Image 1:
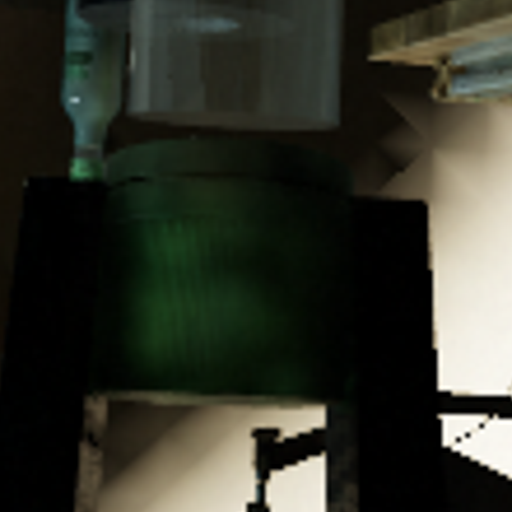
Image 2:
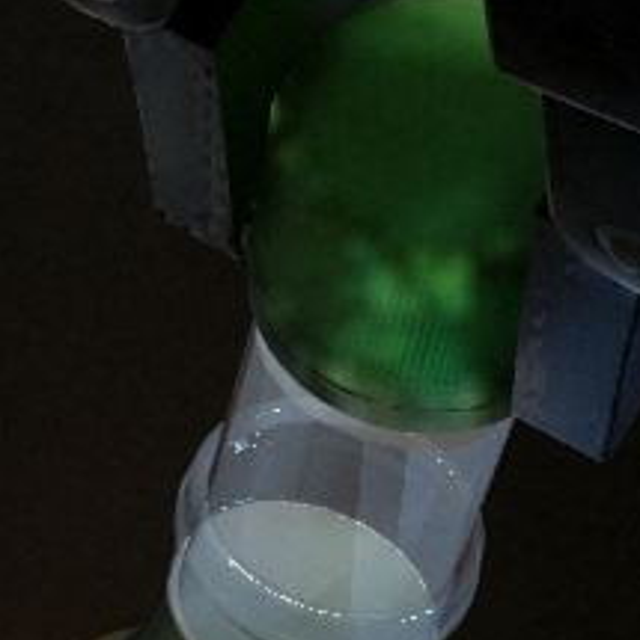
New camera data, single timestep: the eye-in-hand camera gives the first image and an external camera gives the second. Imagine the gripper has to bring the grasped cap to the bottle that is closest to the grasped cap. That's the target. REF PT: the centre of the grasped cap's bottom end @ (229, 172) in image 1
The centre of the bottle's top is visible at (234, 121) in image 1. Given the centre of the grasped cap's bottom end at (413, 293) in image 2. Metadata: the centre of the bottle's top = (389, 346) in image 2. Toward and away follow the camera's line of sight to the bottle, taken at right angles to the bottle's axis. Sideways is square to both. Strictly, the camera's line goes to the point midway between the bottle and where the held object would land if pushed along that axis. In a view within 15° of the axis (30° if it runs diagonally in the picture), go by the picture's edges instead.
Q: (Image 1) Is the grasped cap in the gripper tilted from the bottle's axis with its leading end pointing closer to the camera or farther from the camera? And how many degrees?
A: 14° farther
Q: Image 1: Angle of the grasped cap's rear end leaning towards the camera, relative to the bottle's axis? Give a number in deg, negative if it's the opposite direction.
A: 14
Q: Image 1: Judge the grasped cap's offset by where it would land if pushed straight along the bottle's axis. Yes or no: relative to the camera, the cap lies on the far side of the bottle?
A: Yes
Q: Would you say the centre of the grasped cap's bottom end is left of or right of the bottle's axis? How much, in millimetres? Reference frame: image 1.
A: 0.2 mm left
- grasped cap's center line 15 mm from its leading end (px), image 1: (222, 321)
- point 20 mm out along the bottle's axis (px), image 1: (224, 323)
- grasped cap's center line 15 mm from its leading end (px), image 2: (440, 178)
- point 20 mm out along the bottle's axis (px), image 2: (452, 156)
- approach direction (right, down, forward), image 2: [-0.09, 0.76, 0.64]
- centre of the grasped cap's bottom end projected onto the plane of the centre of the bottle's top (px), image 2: (398, 338)
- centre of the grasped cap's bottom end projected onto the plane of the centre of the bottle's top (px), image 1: (232, 122)
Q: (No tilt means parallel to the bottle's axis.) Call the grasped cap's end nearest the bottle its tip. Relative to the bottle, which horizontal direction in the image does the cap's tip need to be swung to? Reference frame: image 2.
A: Left
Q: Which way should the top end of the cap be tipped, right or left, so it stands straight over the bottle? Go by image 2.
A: It should be tipped right.
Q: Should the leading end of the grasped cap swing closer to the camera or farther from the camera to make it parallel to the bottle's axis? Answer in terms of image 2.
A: closer
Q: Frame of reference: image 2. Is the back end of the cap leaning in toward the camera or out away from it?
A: toward
